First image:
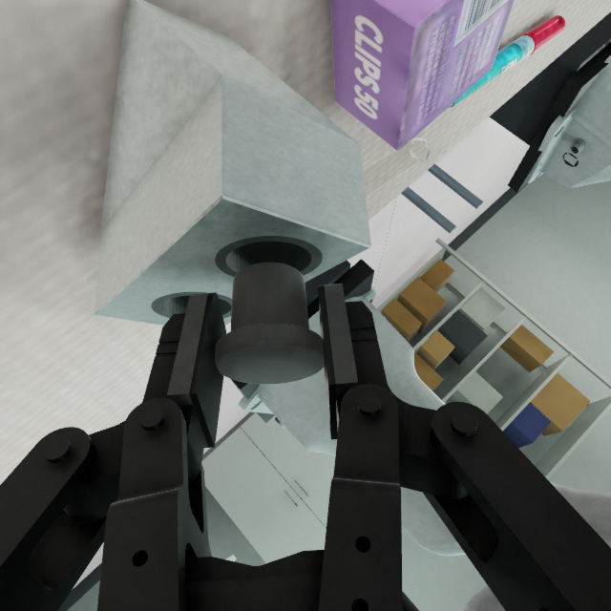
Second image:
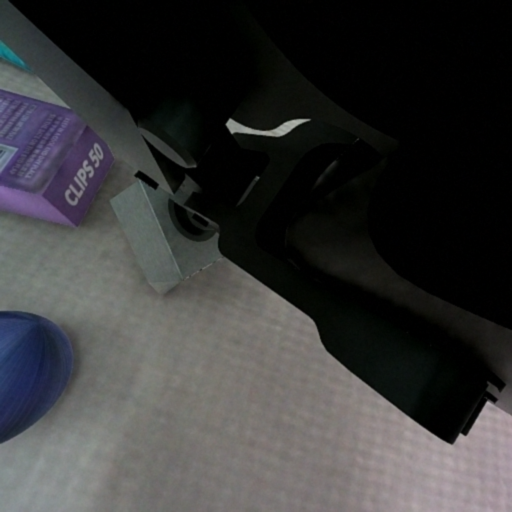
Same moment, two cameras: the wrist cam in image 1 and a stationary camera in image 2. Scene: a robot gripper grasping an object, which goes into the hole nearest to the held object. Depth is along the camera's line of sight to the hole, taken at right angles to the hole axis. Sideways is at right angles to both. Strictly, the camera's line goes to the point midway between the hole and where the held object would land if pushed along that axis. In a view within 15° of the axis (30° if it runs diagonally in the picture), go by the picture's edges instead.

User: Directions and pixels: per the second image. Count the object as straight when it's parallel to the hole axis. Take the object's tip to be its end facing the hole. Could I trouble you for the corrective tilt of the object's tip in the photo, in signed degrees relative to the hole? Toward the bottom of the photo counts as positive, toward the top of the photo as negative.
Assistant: +5°

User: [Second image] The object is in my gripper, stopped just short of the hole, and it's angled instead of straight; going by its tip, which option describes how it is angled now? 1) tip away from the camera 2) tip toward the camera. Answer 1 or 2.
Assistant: 1
